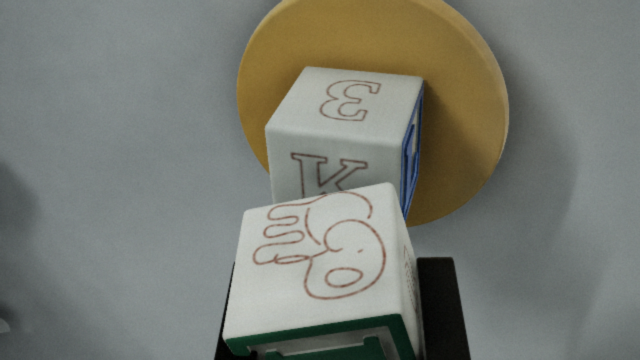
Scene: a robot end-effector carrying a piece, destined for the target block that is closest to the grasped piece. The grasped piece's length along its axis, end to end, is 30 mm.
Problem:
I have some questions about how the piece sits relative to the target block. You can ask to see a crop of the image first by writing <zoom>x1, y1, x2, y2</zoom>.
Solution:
<zoom>150, 0, 510, 360</zoom>
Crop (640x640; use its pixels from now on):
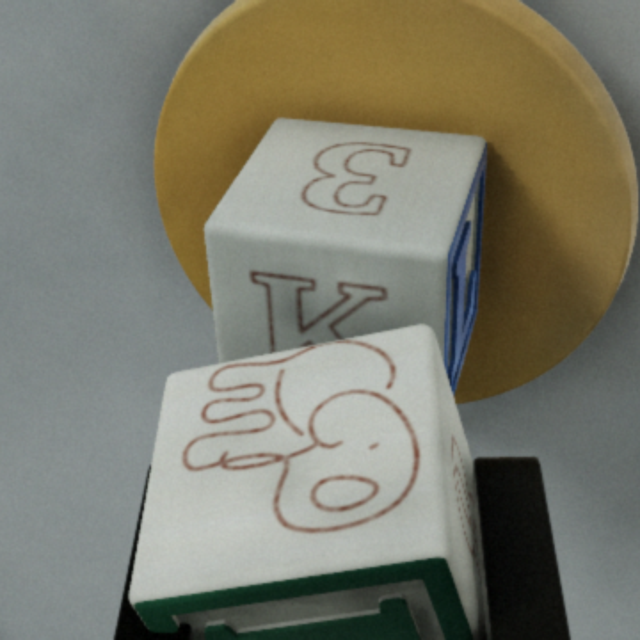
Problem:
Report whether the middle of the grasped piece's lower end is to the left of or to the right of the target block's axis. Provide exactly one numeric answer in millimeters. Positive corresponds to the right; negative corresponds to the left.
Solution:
5
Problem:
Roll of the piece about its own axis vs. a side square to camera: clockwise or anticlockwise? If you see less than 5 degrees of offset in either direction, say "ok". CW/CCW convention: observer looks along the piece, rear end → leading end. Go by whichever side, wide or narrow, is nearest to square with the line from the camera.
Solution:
Anticlockwise
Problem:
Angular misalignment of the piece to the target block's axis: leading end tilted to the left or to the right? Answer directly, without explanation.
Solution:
Left
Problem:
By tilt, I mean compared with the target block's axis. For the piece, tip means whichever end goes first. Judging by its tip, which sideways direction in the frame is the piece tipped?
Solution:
Left
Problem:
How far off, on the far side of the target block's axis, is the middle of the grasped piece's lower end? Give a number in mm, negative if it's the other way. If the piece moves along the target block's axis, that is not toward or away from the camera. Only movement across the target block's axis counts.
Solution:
1
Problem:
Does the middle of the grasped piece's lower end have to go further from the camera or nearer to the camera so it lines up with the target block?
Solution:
Nearer
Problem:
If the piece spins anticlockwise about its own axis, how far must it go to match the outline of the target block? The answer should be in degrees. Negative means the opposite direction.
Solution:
-13
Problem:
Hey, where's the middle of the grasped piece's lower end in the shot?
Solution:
[331, 435]
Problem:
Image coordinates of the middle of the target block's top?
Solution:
[324, 340]
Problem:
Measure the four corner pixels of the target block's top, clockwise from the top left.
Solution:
[199, 223], [449, 253], [441, 449], [220, 413]
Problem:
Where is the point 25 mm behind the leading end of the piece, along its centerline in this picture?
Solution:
[328, 620]
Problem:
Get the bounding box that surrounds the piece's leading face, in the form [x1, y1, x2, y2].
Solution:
[163, 316, 484, 533]
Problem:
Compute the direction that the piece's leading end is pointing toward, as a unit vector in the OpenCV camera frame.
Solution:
[0.03, -0.66, 0.75]
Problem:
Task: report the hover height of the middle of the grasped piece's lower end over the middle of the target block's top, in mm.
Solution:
14 mm
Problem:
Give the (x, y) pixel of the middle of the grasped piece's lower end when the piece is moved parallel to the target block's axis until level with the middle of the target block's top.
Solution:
[360, 363]
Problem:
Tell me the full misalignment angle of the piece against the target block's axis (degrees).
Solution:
15 degrees
